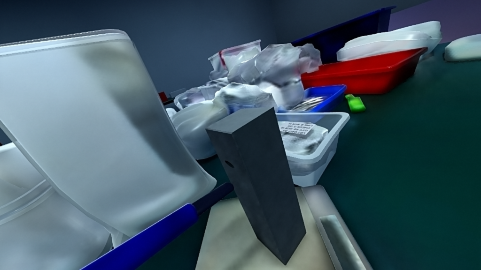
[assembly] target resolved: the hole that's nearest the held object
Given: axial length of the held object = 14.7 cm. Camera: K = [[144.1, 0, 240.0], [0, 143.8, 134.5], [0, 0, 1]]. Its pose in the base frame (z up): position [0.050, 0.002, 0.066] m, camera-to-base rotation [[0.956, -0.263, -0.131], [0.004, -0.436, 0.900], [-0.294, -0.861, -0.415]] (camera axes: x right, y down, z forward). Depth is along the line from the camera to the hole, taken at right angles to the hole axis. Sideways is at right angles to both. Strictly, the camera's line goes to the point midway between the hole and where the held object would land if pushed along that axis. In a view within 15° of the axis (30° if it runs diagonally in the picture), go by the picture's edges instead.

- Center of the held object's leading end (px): (232, 183)
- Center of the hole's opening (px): (229, 164)
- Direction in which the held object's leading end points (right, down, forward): [0.76, -0.36, 0.54]
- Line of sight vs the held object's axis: 70°
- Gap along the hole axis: 7 mm
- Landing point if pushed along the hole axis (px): (242, 175)
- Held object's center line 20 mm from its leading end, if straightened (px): (196, 214)

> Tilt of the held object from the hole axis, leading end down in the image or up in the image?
Down

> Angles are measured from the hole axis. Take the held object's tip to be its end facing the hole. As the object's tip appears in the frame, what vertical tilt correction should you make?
Tip tilted up

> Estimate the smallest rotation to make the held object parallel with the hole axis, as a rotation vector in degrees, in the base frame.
[5, -6, 0]

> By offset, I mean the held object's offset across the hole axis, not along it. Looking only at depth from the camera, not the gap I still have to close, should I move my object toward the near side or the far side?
Toward the far side.

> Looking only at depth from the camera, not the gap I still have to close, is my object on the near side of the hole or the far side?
It's on the near side.

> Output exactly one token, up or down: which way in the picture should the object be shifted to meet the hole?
up

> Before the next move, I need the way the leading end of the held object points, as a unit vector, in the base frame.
[0.75, 0.64, -0.13]

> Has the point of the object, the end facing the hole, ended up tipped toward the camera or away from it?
Away from it

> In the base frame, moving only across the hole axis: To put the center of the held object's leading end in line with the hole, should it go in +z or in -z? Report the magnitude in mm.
3 mm +z
